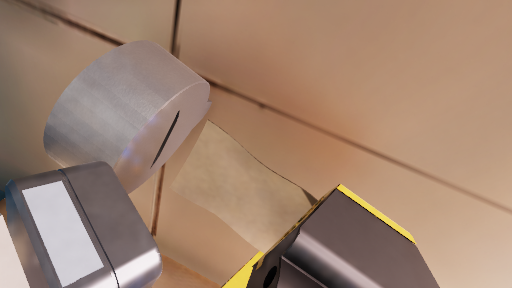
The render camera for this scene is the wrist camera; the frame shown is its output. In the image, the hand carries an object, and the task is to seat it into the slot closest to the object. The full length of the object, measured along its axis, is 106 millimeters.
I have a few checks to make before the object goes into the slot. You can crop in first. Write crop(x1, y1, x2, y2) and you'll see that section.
crop(70, 28, 330, 288)
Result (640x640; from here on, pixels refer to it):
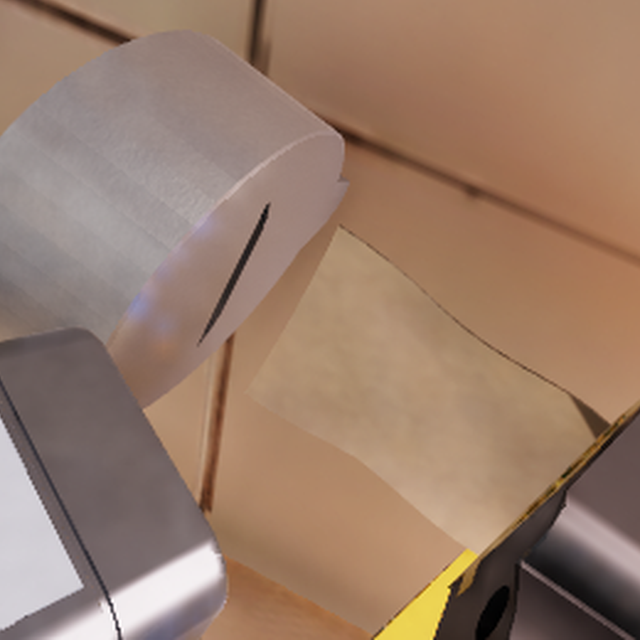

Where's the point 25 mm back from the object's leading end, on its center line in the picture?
[379, 379]

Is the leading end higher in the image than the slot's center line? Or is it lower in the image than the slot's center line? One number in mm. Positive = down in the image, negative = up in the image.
-1.6

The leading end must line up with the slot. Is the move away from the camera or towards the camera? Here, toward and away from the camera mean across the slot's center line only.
away

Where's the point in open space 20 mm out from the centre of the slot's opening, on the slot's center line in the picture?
[293, 323]

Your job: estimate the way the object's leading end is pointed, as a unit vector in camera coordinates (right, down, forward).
[-0.80, -0.60, -0.04]

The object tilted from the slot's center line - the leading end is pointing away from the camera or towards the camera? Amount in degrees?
0.5° towards

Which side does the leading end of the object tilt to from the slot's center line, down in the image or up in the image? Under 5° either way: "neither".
neither

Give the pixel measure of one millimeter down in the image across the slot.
3.8

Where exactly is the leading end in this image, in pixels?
[289, 311]

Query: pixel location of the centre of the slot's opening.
[234, 278]

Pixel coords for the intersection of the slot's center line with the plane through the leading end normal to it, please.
[300, 328]
